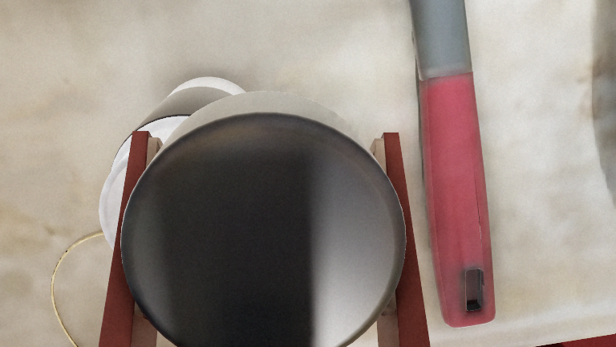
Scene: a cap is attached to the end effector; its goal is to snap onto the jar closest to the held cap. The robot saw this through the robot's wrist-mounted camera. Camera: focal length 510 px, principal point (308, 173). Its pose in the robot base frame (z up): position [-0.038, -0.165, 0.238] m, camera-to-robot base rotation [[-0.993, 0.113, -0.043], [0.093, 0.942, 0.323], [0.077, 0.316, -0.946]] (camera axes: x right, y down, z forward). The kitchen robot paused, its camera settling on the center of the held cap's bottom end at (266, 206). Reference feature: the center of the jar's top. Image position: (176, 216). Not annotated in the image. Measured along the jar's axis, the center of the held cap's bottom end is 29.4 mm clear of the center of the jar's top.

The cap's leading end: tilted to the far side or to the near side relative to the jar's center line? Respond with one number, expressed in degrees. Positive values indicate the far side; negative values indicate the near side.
0
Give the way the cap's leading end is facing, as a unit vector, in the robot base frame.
[0.00, -0.01, -1.00]
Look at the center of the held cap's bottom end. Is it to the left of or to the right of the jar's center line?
right
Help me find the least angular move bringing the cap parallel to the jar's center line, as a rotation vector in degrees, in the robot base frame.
[0, 0, 0]
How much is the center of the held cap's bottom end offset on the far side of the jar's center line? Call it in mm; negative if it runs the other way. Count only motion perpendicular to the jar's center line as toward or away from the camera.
-20.3
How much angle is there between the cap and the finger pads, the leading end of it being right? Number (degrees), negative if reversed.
-1
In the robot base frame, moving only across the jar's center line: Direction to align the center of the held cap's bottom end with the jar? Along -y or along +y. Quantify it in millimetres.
11.6 mm +y
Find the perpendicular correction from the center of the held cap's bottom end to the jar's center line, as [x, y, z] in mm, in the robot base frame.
[26.3, 11.6, 0.0]
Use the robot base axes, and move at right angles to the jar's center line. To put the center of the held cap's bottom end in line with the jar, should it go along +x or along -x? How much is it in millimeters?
26.3 mm +x
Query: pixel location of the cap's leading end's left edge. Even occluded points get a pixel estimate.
(149, 180)
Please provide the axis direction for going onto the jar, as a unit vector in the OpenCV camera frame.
[-0.08, -0.32, 0.95]
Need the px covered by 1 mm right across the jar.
3.7
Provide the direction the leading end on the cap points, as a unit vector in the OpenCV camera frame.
[-0.08, -0.32, 0.94]
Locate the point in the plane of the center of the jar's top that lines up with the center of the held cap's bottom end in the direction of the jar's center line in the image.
(266, 165)
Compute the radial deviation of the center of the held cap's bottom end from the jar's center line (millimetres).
28.7
